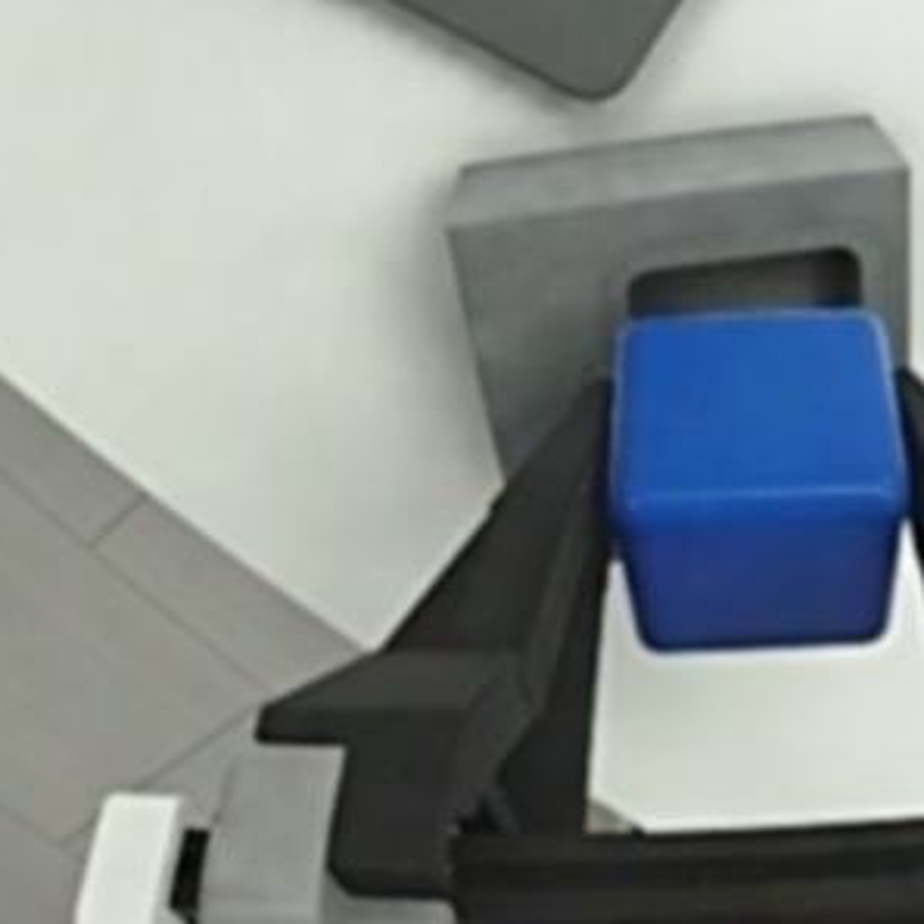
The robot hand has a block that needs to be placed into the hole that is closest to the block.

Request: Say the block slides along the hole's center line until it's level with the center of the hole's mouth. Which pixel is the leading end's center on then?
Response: (737, 341)
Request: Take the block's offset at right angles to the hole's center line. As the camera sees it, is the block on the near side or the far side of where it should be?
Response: the near side
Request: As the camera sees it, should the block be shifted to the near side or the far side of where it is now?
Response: the far side
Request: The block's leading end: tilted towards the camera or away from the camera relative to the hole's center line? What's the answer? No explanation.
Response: Towards
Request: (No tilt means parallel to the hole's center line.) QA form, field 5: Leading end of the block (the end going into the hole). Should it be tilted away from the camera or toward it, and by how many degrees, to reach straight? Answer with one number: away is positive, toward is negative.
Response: 14°
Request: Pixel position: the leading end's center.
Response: (752, 393)
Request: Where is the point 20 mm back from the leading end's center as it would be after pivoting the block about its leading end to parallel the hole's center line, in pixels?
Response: (771, 460)
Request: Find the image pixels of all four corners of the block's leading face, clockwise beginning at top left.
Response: (624, 313), (874, 303), (862, 462), (647, 471)
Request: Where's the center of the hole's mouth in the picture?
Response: (751, 360)
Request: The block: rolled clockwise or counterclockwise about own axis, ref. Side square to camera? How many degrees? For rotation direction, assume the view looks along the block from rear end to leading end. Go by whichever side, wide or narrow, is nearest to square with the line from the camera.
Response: 1° clockwise
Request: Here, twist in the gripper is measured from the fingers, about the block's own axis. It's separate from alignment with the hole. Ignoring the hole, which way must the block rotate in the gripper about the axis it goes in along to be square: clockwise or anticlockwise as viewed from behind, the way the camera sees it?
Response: anticlockwise
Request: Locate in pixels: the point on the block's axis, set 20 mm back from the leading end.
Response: (757, 486)
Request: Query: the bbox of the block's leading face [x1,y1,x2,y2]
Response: [624, 303, 874, 471]
